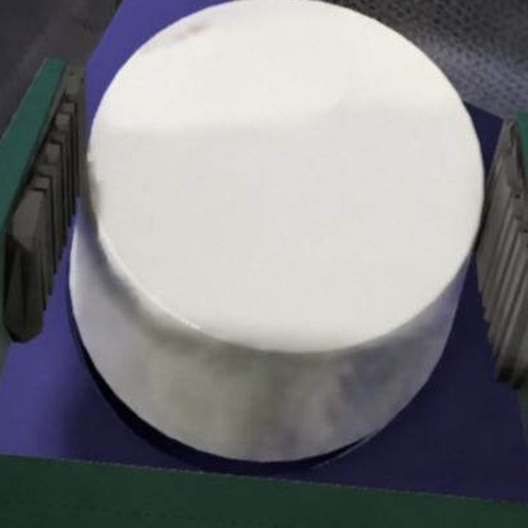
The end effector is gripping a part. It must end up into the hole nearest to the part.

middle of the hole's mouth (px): (258, 277)
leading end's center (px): (266, 266)
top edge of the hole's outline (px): (261, 99)
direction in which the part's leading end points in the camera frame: [-0.12, 0.46, 0.88]
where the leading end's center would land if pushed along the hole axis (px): (263, 277)
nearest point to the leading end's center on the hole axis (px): (261, 266)
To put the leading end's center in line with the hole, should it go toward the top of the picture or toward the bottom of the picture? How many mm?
0.2 mm down
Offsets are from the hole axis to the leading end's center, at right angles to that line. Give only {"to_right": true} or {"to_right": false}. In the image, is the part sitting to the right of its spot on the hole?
{"to_right": true}
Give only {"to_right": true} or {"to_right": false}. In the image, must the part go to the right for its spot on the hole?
{"to_right": false}
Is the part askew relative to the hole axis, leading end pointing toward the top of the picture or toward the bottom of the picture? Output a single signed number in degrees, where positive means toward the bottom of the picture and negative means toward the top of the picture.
+10
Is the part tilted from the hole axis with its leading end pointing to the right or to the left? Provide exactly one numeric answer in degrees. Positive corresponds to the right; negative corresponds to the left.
-1
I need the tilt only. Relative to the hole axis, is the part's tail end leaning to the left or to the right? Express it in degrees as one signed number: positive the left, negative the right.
-1
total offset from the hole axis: 1.1 mm
